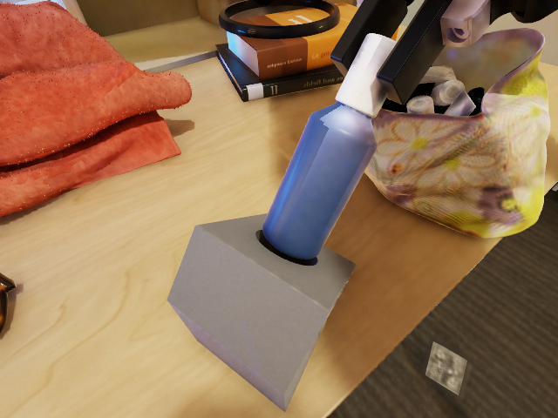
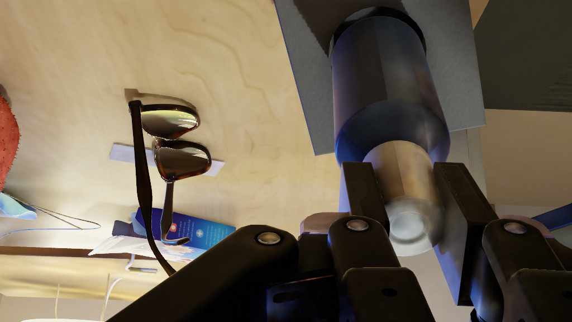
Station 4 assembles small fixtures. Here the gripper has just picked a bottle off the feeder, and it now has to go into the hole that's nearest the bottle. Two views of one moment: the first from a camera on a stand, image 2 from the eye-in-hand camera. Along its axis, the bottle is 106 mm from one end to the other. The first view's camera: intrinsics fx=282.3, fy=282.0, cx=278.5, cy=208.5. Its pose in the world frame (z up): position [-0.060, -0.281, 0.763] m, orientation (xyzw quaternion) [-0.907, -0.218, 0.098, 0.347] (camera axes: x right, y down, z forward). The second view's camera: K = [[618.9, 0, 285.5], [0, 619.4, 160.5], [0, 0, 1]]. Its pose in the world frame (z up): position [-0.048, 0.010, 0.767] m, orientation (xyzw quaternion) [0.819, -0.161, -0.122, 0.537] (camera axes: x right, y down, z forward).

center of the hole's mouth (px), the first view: (286, 246)
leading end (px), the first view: (289, 240)
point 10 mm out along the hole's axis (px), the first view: (294, 231)
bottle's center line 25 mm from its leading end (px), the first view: (308, 204)
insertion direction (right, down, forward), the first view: [-0.40, 0.89, 0.23]
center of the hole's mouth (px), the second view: (376, 54)
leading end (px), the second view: (376, 56)
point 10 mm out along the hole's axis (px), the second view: (376, 61)
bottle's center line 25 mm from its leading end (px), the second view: (382, 85)
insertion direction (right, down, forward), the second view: [0.14, -0.44, 0.89]
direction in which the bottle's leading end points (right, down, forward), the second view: [0.03, -0.56, 0.83]
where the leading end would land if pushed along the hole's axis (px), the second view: (376, 53)
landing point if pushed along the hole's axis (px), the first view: (287, 246)

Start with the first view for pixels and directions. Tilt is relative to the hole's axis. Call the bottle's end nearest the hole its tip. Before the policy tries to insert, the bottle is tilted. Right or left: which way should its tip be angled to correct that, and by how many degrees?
Right, 2 degrees

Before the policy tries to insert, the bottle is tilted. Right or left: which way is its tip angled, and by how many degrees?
Left, 2 degrees

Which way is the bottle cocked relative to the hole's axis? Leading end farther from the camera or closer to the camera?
farther

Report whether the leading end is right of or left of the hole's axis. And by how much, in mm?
0.1 mm right
